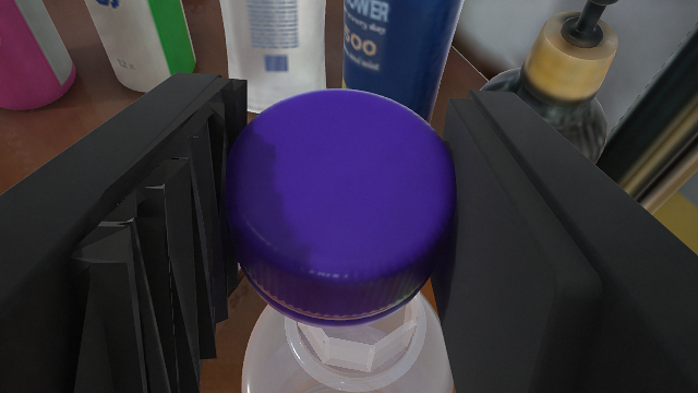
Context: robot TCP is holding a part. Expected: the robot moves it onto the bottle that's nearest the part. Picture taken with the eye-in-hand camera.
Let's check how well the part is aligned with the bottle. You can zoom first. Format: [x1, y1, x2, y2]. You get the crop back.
[140, 83, 450, 393]
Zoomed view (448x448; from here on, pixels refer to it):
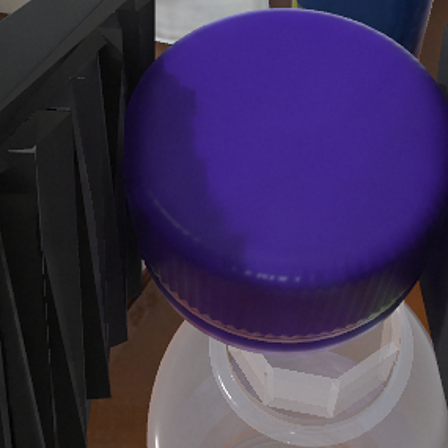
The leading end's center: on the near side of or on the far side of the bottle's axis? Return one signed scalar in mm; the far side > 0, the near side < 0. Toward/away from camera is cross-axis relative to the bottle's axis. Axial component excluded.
-2.9
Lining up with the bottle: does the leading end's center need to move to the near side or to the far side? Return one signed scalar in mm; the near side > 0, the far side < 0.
-2.9
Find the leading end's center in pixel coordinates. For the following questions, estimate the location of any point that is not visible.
[284, 218]
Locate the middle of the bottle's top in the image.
[316, 299]
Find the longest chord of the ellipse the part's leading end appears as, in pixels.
288 px
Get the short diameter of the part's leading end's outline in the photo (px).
252 px
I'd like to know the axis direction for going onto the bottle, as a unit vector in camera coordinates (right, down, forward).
[-0.04, 0.55, 0.83]
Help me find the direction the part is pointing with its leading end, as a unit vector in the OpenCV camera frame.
[-0.06, 0.55, 0.83]
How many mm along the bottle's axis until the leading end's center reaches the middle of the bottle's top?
25.9 mm
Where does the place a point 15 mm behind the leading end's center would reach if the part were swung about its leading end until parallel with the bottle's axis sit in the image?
[289, 133]
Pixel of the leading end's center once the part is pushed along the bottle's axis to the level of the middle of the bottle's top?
[280, 316]
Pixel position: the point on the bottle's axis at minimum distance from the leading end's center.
[330, 198]
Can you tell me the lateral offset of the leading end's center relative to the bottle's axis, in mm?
5.4 mm
